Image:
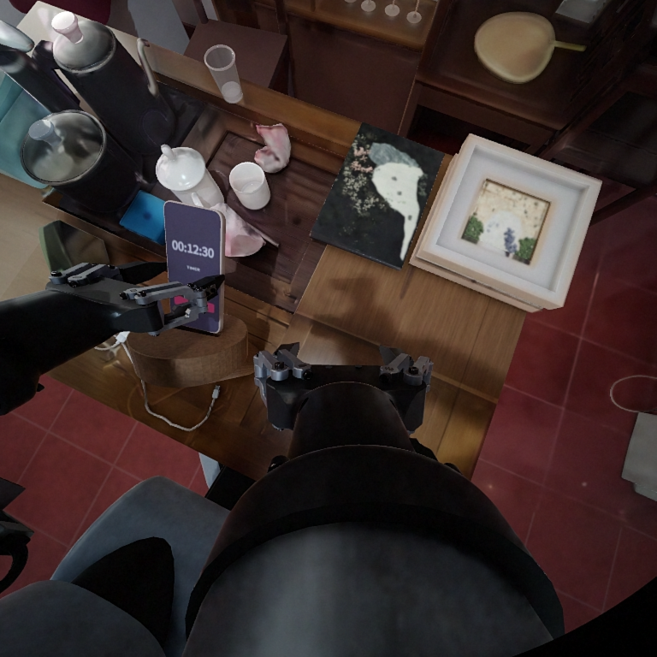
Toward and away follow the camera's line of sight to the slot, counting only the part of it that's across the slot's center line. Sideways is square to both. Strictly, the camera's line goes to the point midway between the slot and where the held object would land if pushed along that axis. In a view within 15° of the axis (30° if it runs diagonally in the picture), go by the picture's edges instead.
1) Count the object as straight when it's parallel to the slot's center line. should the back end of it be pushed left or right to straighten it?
left
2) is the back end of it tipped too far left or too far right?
right
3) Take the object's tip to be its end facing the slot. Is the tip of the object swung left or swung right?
It's swung left.
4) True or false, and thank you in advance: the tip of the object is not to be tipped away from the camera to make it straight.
False
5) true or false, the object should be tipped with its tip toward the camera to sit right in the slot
false
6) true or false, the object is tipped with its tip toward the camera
true
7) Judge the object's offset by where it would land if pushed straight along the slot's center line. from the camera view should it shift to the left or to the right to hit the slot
to the left
